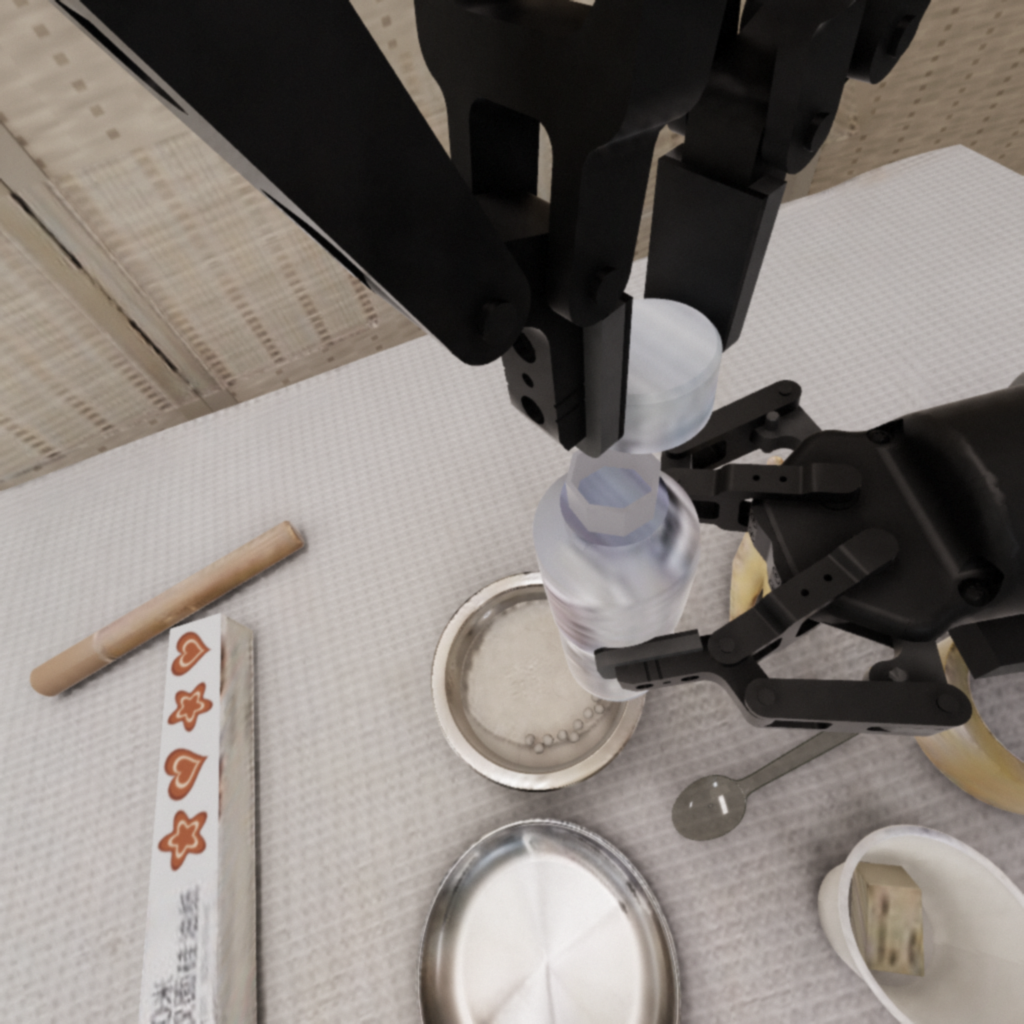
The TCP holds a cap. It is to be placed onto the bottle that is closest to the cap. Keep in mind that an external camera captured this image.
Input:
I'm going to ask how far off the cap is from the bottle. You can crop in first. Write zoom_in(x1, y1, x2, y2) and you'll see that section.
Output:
zoom_in(480, 270, 770, 560)
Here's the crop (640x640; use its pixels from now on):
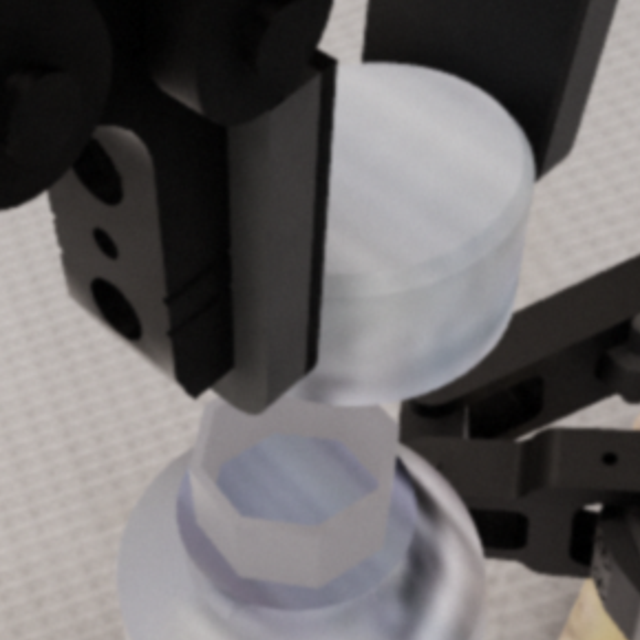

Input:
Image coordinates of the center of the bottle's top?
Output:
(294, 447)

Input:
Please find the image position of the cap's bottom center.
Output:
(356, 289)

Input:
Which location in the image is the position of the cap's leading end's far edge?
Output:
(358, 187)

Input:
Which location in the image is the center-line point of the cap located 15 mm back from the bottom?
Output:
(357, 175)

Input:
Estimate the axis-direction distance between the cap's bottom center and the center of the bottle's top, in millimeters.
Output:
25.6 mm

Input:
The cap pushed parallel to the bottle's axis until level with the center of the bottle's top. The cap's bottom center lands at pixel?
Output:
(347, 431)

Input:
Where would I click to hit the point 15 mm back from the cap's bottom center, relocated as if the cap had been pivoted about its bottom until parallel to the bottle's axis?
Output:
(363, 180)

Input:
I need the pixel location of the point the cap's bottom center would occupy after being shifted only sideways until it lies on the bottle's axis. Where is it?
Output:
(294, 307)

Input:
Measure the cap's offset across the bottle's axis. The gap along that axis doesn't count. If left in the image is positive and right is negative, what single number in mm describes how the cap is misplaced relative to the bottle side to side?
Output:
-6.3 mm

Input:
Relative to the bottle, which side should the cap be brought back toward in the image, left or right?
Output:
Left

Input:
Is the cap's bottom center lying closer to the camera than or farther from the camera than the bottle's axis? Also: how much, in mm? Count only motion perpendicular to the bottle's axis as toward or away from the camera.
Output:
Farther, 2.5 mm

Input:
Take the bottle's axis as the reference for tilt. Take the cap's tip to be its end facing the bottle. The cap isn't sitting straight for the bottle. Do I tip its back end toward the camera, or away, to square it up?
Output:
Toward

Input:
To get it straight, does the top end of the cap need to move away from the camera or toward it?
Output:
Toward

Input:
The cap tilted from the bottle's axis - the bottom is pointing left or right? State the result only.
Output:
Right
